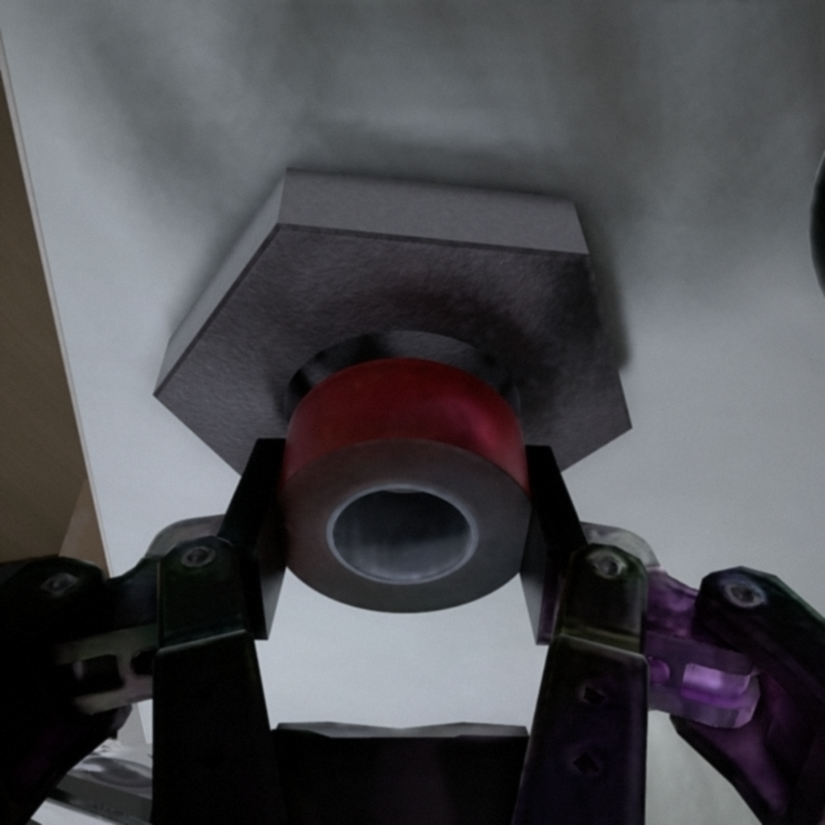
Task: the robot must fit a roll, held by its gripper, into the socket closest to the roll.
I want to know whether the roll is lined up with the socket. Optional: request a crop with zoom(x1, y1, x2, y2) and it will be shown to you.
zoom(250, 280, 640, 670)
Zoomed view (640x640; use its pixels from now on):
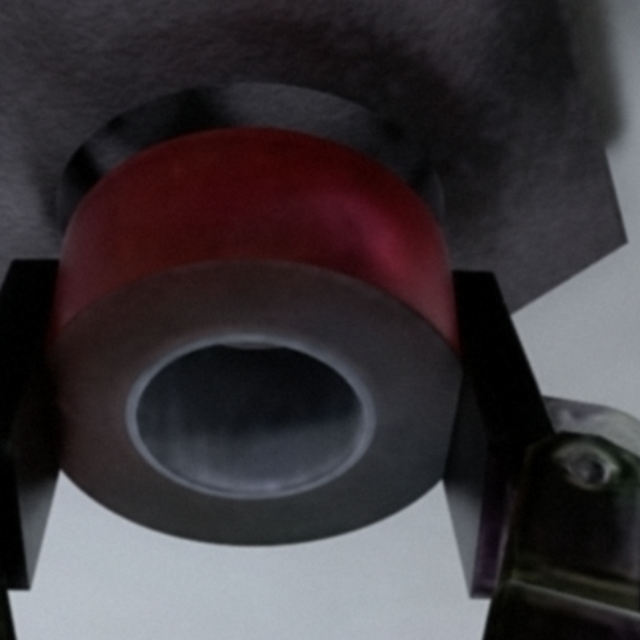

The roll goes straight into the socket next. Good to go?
No. Swing the roll's back end 11° farther from the camera, pivoting on its leading end. Then push it straight in.

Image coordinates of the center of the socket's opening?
(251, 220)

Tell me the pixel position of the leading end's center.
(256, 279)

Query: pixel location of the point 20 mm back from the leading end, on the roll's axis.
(253, 391)

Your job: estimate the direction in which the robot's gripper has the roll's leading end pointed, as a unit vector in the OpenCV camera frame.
[0.01, -0.64, 0.77]

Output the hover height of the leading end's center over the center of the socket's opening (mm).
10.3 mm

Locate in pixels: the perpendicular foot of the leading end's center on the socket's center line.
(252, 278)

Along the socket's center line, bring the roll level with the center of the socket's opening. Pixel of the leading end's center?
(254, 220)
